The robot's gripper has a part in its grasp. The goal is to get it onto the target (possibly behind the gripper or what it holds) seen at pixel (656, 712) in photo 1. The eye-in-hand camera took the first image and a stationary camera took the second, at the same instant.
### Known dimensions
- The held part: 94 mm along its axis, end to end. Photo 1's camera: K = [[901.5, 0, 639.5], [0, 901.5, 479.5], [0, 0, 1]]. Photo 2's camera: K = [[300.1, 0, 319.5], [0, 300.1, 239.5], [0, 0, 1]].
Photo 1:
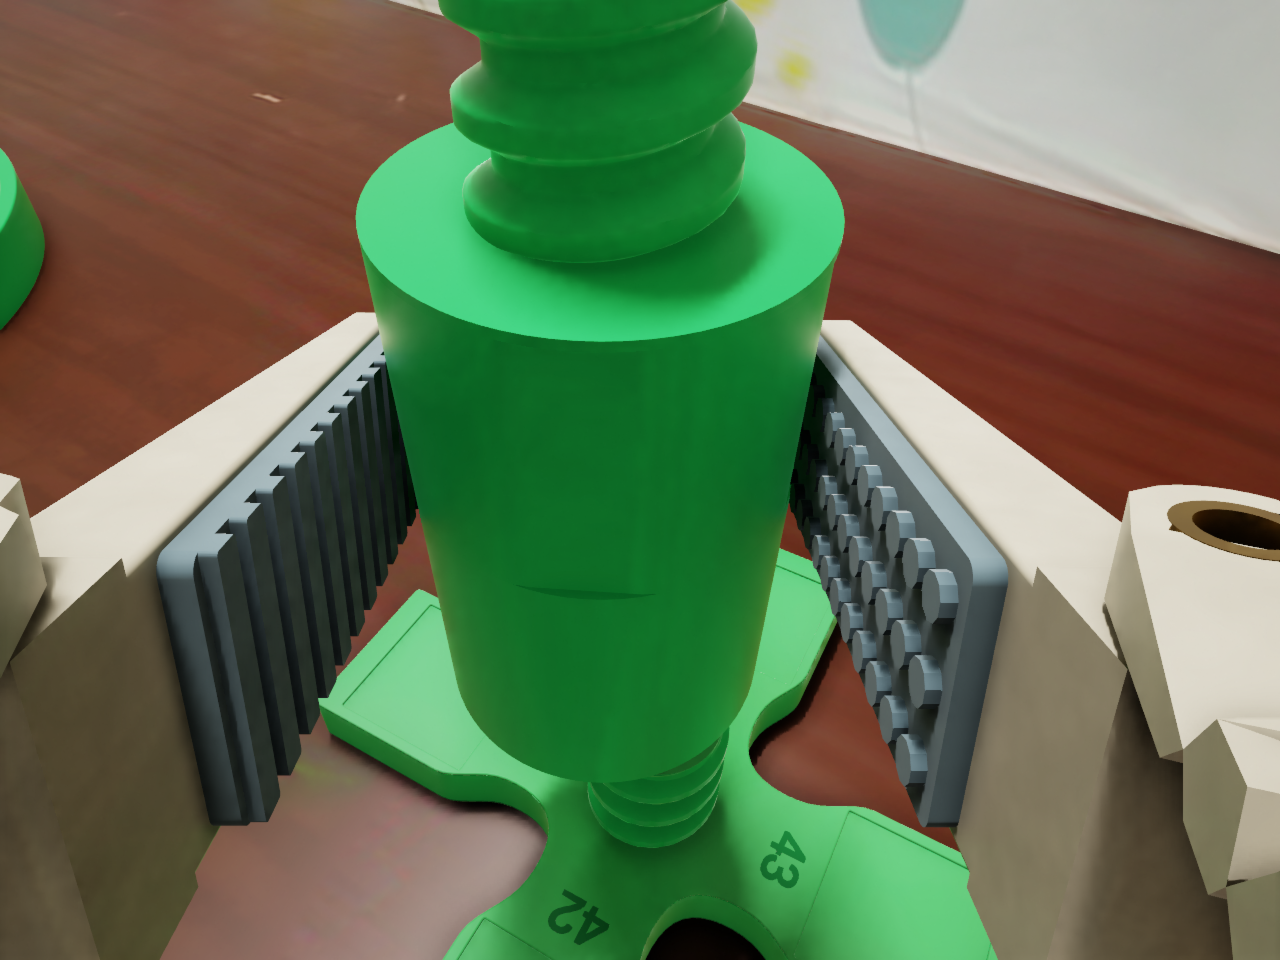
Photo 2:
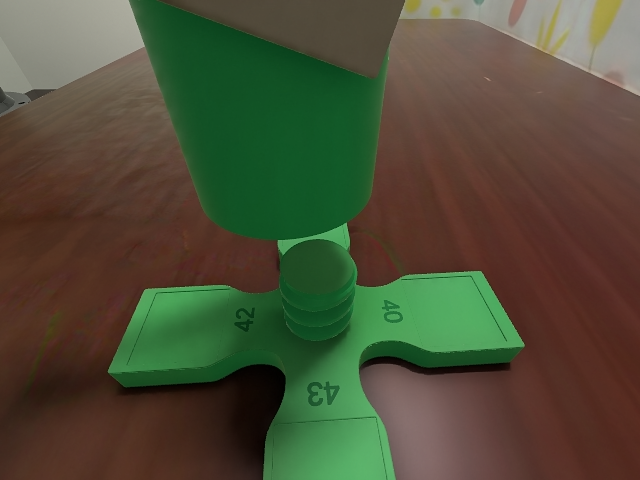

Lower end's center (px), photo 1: (605, 641)
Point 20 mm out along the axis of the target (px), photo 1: (662, 641)
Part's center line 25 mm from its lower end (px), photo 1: (604, 520)
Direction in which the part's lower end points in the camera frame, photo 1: [-0.02, 0.71, 0.71]
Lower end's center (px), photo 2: (287, 182)
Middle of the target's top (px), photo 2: (317, 263)
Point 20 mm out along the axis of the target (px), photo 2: (315, 209)
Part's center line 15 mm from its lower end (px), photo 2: (280, 122)
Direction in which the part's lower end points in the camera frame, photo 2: [0.01, 0.73, 0.68]
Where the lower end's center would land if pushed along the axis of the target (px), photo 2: (294, 251)
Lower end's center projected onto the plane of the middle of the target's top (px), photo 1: (605, 730)
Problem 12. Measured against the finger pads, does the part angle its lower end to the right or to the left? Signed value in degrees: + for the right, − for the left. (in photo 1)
0
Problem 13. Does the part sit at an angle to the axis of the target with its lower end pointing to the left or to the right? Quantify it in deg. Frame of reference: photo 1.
0°
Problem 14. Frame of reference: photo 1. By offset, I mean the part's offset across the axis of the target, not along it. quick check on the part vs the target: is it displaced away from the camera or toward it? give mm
toward the camera, 3.5 mm
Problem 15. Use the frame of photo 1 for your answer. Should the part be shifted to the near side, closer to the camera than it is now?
No
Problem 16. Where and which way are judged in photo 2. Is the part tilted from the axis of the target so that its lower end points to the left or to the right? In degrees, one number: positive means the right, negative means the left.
0
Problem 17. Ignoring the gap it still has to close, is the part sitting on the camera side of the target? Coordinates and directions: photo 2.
No
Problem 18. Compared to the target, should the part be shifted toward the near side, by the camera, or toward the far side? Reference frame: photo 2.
Toward the near side, 5.9 mm.
